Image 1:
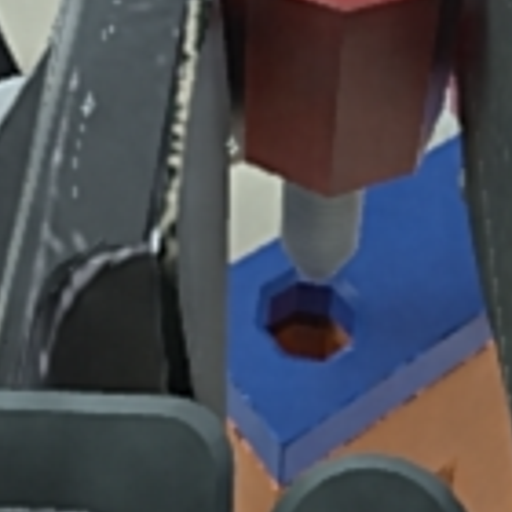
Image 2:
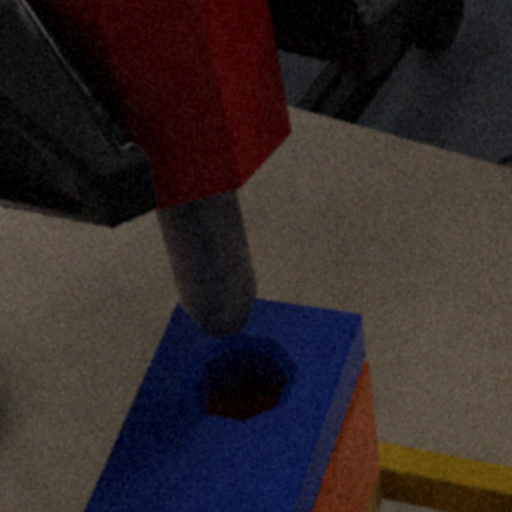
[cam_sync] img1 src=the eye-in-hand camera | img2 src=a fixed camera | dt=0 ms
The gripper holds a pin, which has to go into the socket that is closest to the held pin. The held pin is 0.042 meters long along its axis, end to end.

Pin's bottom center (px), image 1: (316, 261)
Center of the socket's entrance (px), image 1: (310, 313)
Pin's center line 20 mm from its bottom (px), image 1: (328, 117)
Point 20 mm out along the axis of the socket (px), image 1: (322, 167)
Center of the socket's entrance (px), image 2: (238, 376)
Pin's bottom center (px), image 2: (225, 323)
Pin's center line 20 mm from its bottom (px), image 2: (183, 152)
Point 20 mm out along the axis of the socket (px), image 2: (208, 227)
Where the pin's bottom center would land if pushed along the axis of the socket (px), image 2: (236, 377)
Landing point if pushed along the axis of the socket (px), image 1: (312, 314)

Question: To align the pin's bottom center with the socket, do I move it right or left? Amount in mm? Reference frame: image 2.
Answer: Right, 0.2 mm

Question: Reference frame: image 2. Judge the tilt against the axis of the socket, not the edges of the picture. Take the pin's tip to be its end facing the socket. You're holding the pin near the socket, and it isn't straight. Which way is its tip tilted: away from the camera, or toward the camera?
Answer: toward

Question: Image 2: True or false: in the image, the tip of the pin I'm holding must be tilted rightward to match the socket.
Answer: False

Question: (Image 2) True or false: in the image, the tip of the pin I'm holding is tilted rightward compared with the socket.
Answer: True

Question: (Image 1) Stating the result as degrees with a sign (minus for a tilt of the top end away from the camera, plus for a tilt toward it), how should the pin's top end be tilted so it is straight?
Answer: -4°

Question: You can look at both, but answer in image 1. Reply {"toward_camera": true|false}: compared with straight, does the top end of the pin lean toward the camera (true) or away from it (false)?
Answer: {"toward_camera": true}
